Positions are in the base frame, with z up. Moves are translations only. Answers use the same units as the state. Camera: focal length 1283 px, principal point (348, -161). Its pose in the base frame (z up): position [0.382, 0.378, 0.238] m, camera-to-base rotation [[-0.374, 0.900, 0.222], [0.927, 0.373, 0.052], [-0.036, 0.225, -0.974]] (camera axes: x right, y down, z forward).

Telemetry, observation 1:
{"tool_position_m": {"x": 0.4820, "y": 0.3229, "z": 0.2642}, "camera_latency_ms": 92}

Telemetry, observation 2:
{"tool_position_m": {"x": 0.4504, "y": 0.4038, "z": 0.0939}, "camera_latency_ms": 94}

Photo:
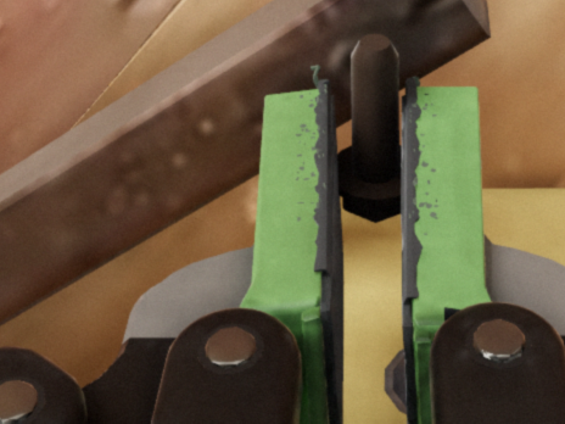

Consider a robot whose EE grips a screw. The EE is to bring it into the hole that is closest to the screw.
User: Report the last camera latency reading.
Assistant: 94 ms
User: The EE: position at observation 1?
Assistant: {"x": 0.4820, "y": 0.3229, "z": 0.2642}
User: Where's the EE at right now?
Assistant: {"x": 0.4504, "y": 0.4038, "z": 0.0939}
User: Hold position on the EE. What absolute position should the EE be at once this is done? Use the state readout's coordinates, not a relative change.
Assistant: {"x": 0.4504, "y": 0.4038, "z": 0.0939}
